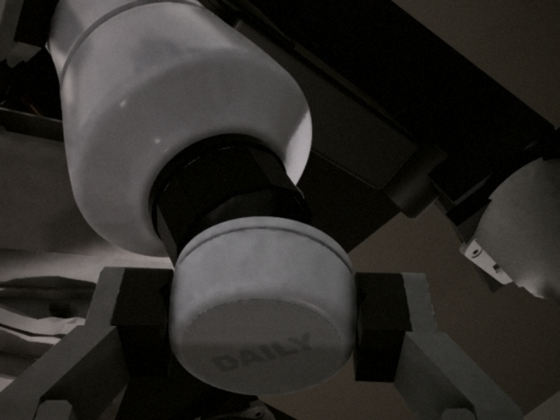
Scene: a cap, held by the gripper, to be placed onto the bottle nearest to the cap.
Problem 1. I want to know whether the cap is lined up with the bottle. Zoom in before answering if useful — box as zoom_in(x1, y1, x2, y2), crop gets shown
zoom_in(140, 120, 440, 420)
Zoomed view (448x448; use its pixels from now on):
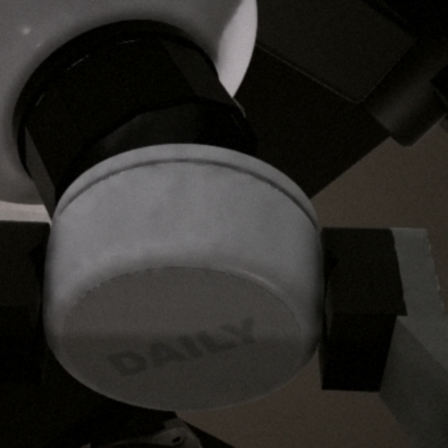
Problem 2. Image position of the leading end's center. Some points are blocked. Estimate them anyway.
[186, 239]
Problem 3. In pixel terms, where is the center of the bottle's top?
[159, 184]
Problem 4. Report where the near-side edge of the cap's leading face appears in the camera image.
[142, 144]
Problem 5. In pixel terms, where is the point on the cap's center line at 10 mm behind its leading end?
[184, 292]
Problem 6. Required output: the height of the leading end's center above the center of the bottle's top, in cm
1.0 cm
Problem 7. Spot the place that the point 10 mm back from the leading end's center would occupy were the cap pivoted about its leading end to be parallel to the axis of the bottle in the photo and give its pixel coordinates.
[214, 288]
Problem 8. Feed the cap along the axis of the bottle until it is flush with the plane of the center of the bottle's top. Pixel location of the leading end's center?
[160, 194]
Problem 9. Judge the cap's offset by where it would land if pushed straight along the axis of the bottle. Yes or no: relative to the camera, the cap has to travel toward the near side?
Yes
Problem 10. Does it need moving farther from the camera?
No.
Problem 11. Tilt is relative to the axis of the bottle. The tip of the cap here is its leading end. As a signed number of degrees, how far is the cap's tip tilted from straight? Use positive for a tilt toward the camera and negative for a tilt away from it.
-10°
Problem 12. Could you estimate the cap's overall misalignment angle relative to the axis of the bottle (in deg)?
26°
